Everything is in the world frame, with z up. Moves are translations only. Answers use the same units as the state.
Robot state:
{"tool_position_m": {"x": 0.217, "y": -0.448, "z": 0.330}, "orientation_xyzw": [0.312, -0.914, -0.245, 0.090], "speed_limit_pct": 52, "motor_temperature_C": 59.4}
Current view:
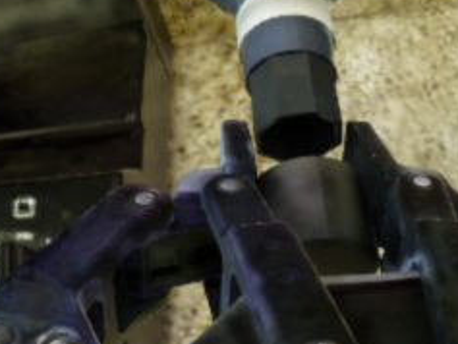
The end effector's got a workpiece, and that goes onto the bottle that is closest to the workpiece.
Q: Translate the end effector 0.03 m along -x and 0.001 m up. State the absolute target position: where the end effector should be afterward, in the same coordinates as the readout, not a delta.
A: {"x": 0.187, "y": -0.448, "z": 0.331}
